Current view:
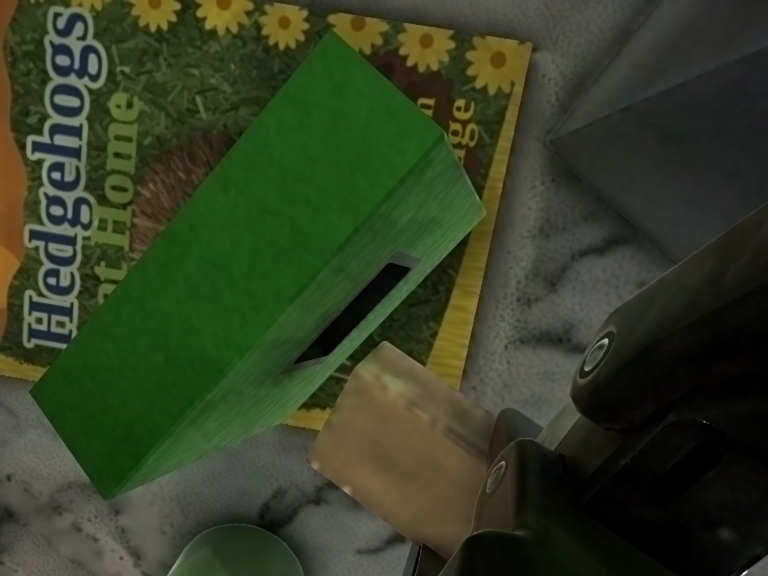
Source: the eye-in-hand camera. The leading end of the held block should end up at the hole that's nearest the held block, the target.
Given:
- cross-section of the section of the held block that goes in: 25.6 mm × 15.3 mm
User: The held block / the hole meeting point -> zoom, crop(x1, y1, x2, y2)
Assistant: crop(140, 116, 600, 576)
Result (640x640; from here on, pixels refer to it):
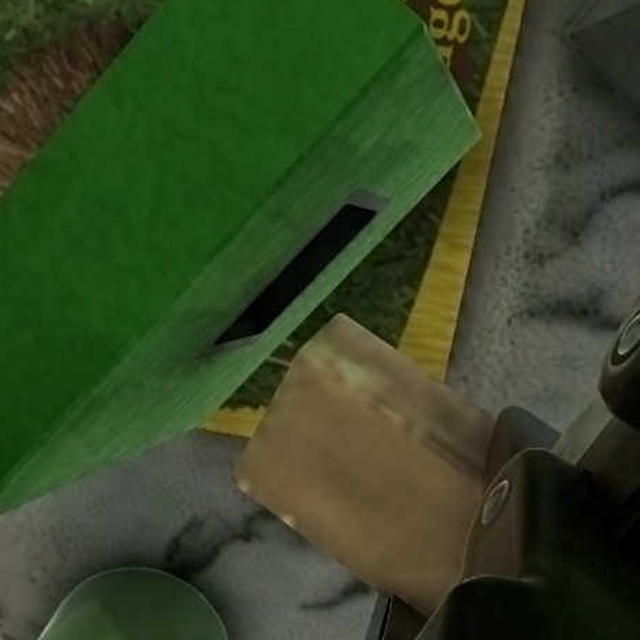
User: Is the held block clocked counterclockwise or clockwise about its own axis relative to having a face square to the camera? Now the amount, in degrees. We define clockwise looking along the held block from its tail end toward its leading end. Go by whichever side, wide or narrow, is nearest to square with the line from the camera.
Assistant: 35° counterclockwise
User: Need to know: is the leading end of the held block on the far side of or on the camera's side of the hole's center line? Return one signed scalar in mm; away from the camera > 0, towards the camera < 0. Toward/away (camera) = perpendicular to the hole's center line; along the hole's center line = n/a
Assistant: -4.6
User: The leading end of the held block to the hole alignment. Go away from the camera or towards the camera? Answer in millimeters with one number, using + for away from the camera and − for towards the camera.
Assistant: +4.6
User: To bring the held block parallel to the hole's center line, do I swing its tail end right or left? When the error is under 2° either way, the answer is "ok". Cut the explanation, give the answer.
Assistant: Left
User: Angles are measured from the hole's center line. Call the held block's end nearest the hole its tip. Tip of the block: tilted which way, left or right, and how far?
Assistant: 14° to the left
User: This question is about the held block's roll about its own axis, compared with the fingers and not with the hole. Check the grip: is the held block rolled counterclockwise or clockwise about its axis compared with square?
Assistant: Counterclockwise
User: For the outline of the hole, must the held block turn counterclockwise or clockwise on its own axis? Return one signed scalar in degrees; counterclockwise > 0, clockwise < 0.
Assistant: -15
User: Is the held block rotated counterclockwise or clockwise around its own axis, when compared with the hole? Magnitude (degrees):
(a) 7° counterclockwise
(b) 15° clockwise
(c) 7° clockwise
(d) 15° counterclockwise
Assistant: d
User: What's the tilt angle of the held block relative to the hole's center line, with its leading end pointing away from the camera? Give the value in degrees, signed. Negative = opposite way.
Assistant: 0
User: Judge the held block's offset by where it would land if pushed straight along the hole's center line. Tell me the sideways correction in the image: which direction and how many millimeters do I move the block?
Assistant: Right, 13.6 mm
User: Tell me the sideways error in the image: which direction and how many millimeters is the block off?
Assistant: Left, 13.6 mm
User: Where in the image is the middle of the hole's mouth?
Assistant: (299, 275)
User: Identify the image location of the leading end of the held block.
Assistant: (284, 393)
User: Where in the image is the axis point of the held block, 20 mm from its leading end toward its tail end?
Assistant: (401, 474)
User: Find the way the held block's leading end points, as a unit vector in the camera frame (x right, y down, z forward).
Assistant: [-0.83, -0.53, 0.19]
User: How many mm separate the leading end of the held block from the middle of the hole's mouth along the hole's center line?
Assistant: 12.6 mm
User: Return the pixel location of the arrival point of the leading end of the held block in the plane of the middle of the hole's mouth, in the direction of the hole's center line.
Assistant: (228, 329)
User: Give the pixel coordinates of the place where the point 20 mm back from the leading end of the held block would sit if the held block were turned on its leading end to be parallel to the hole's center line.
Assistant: (379, 501)
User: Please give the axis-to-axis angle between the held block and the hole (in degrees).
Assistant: 14
